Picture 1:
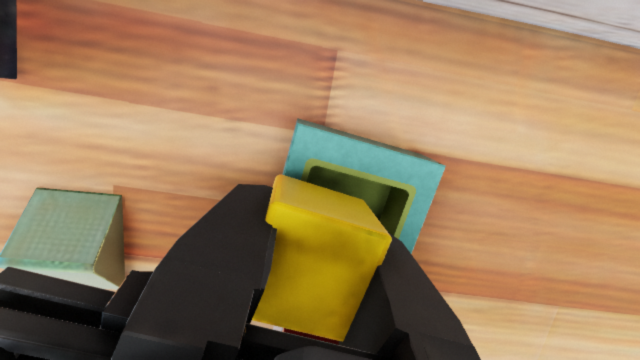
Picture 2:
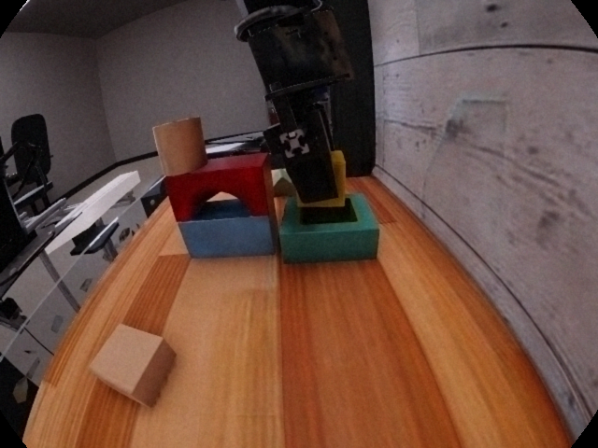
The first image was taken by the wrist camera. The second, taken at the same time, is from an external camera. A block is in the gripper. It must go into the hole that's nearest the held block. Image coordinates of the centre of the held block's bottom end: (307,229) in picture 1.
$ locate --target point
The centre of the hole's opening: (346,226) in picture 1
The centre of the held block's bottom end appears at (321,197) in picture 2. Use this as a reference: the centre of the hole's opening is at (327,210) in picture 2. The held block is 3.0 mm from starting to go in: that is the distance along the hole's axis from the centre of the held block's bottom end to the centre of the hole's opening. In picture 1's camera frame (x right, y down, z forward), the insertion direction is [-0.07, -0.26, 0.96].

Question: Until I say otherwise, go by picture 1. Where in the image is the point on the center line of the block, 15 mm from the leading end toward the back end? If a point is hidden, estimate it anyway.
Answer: (310,250)

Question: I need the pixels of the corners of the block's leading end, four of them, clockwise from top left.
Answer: (277,172), (366,200), (334,281), (249,258)

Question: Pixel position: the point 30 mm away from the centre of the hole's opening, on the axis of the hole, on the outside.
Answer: (364,276)

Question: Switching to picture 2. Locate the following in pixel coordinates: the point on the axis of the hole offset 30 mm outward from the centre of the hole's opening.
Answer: (325,164)

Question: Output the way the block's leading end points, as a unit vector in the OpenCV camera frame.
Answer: [0.06, 0.86, 0.51]

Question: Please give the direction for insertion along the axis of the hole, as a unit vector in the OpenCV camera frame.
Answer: [0.09, 0.86, 0.50]

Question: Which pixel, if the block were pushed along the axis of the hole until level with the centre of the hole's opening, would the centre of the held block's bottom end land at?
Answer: (321,202)

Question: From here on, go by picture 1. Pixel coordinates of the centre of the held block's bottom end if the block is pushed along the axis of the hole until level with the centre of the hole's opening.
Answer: (307,225)

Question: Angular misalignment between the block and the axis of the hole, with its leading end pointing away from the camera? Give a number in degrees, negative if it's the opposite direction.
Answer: 1

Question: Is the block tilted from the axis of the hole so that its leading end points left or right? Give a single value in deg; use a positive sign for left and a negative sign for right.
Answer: 1

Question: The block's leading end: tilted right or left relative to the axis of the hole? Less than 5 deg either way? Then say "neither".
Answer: neither

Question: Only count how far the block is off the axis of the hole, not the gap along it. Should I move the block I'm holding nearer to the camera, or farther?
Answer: I should move it farther.

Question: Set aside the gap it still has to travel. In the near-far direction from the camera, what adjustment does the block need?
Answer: Move it farther from the camera.

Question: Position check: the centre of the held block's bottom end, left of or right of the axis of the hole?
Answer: left

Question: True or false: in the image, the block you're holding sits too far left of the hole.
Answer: True

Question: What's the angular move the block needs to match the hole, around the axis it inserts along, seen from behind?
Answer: 3 degrees counterclockwise

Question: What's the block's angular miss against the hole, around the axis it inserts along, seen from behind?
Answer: 3 degrees clockwise

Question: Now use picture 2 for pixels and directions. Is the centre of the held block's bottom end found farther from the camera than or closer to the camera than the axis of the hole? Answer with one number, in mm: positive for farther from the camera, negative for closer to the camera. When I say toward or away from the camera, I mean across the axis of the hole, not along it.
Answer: 12.3

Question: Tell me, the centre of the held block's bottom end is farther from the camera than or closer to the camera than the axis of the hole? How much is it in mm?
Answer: 12.3 mm farther
